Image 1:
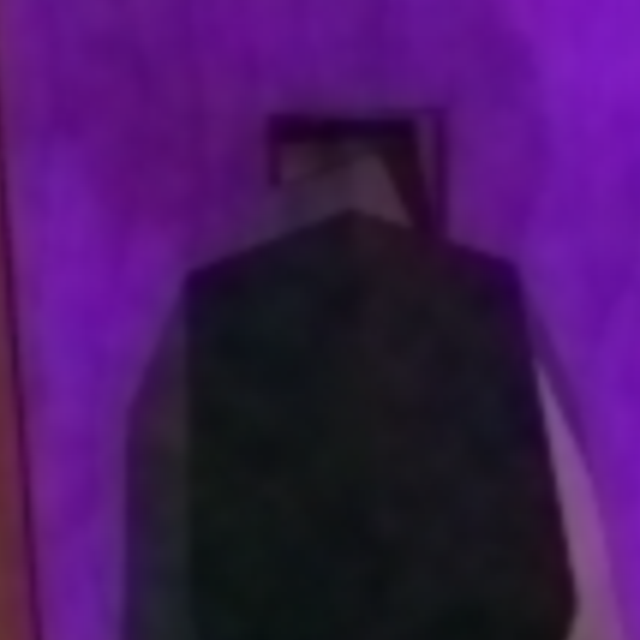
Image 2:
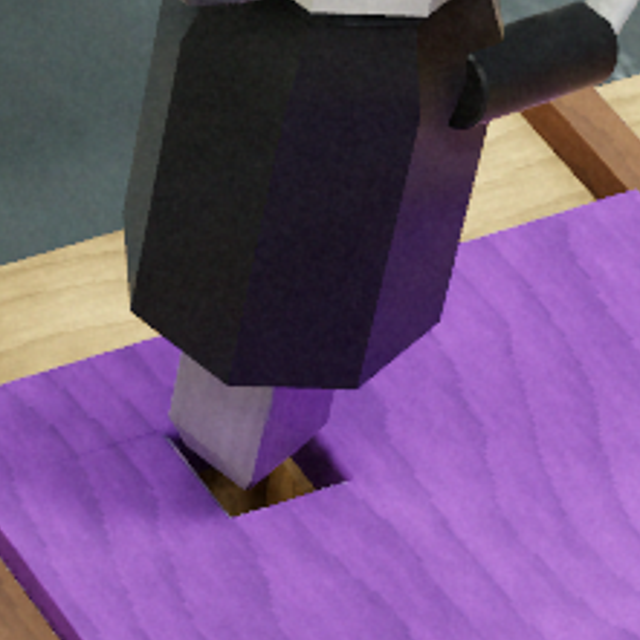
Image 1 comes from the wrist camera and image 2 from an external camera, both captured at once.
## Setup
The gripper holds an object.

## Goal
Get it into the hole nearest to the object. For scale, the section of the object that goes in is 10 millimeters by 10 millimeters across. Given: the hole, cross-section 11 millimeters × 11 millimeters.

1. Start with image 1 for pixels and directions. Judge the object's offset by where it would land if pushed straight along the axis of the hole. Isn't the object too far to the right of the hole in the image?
No
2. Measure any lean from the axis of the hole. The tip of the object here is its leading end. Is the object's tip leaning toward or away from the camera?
It's leaning toward the camera.
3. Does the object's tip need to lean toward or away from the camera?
It needs to lean away from the camera.
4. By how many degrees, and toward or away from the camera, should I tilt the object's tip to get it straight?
11 degrees, away from the camera.
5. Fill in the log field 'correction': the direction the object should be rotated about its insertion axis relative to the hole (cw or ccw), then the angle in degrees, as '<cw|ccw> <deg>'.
cw 22
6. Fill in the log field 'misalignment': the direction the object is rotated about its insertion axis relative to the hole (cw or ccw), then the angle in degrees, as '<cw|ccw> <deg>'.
ccw 22
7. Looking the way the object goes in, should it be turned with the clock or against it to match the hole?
With it
